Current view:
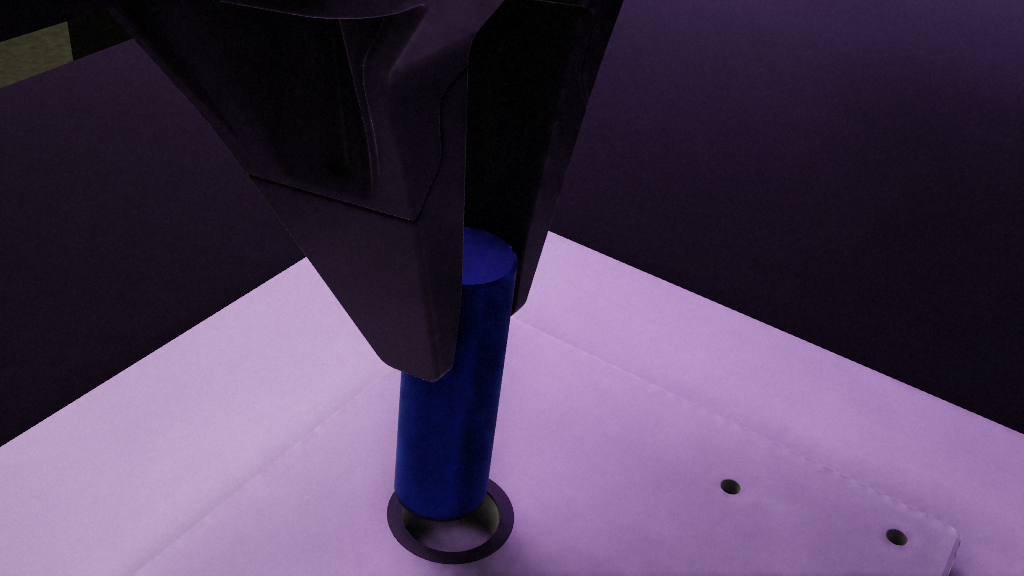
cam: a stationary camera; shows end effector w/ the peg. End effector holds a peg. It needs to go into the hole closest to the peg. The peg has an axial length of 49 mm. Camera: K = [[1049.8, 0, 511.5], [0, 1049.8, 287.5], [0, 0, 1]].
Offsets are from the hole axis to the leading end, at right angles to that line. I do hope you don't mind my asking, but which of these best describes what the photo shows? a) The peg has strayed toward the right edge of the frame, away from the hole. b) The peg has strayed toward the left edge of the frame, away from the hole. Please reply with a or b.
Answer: b

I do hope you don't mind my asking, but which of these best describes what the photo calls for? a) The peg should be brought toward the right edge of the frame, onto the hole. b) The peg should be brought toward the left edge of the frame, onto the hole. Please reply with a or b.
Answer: a

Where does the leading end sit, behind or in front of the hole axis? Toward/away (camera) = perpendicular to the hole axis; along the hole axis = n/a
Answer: behind

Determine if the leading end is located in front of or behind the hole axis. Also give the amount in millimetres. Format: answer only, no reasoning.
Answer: 1.7 mm behind

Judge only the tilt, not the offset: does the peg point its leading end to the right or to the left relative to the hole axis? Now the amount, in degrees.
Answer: 0.6 degrees left

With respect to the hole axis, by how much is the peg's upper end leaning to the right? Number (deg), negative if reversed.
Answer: 0.6

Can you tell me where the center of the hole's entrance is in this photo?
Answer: (450, 513)

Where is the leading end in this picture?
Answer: (440, 488)

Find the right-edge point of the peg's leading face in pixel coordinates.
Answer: (486, 492)

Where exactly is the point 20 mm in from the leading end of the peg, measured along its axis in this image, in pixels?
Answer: (449, 402)

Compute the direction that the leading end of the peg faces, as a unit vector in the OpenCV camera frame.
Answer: [-0.11, 0.81, 0.58]

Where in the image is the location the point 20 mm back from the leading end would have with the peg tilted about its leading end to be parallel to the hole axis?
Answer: (447, 402)

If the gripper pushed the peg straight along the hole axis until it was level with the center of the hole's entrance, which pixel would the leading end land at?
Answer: (439, 505)
